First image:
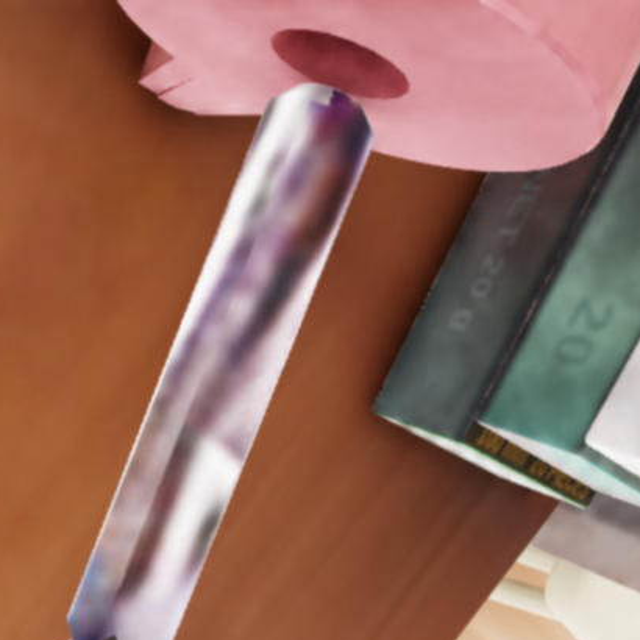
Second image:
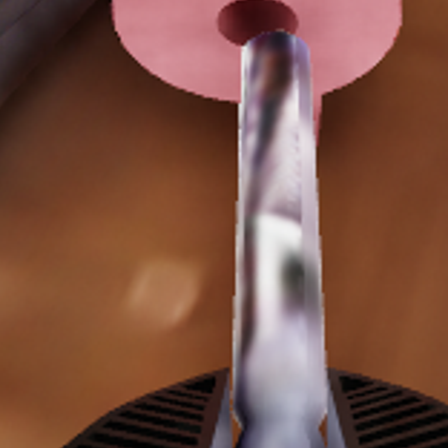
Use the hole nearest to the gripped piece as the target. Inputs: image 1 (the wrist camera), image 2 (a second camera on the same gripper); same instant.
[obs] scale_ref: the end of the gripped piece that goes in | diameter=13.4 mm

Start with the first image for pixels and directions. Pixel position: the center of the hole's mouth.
x=339, y=65

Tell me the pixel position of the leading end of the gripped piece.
x=329, y=98

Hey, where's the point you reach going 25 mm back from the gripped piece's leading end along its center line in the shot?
x=244, y=314

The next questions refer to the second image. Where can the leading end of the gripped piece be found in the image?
x=276, y=43

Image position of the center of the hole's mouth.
x=257, y=23

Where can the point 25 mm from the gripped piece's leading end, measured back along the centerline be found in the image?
x=277, y=154

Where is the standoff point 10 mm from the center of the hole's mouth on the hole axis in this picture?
x=256, y=65

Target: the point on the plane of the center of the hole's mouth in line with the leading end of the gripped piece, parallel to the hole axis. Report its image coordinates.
x=276, y=36

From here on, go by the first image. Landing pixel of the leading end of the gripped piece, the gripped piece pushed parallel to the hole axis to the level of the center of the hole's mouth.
x=336, y=82

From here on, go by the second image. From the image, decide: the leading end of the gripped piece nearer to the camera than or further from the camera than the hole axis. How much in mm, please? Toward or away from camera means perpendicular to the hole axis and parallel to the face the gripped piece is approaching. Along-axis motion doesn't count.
3.9 mm further

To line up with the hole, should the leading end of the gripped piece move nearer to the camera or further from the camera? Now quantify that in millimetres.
3.9 mm nearer

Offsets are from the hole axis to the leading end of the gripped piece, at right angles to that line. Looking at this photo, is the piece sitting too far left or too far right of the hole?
It's sitting too far right.

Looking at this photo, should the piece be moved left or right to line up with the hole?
It should be moved left.

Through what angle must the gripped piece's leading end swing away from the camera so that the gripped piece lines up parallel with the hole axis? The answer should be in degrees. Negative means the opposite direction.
-1

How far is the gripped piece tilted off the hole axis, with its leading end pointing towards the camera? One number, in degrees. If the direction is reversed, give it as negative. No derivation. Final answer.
-1

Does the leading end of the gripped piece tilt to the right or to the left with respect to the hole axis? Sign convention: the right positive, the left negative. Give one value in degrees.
-1
